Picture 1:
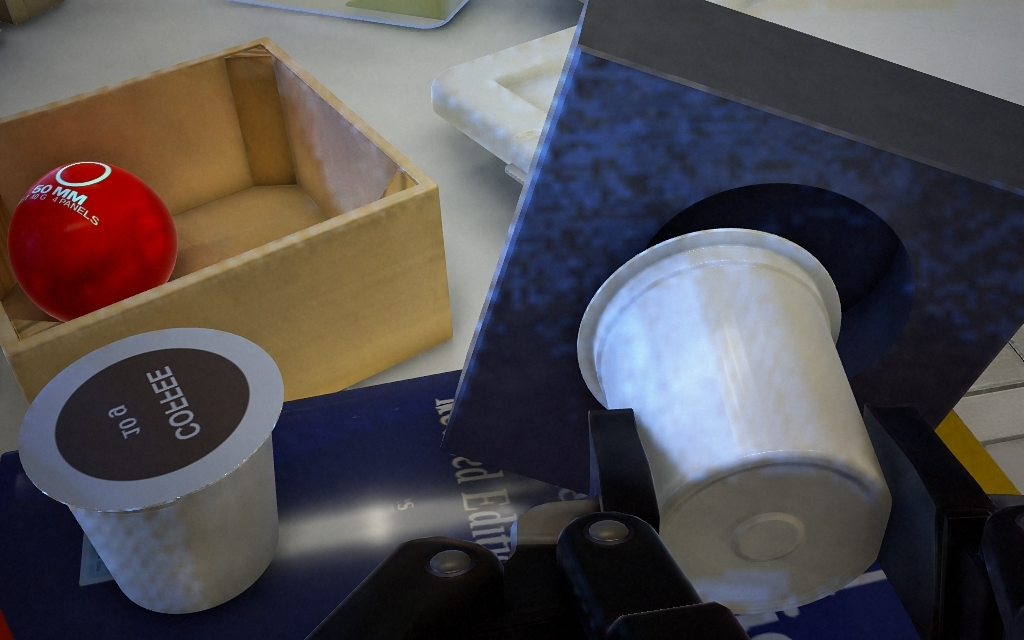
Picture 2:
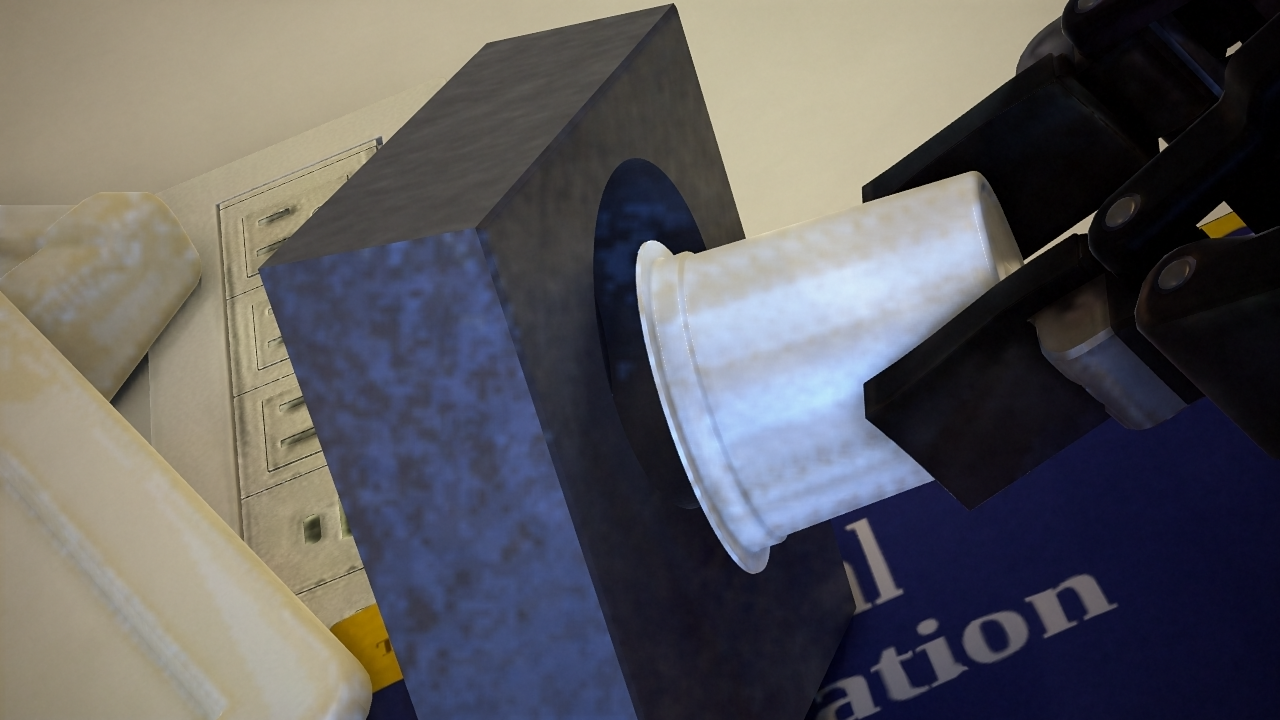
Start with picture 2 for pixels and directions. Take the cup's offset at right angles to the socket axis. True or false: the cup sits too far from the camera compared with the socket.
False
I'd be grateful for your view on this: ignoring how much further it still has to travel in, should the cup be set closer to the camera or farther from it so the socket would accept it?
farther
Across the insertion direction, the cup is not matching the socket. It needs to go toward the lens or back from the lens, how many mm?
Back from the lens, 4.4 mm.
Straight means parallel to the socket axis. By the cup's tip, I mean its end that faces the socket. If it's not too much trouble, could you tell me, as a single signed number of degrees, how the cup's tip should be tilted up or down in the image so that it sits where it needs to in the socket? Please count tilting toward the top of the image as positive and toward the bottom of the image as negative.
+9°
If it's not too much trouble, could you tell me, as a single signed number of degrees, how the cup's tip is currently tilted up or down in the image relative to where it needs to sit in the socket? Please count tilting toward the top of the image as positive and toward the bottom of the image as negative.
-9°
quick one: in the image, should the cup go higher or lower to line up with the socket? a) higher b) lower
a
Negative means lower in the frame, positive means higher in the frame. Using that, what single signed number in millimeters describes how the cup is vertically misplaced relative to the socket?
-11.0 mm
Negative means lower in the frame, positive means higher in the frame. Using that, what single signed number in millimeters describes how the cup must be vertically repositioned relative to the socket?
+11.0 mm
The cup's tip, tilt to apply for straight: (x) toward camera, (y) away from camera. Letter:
y
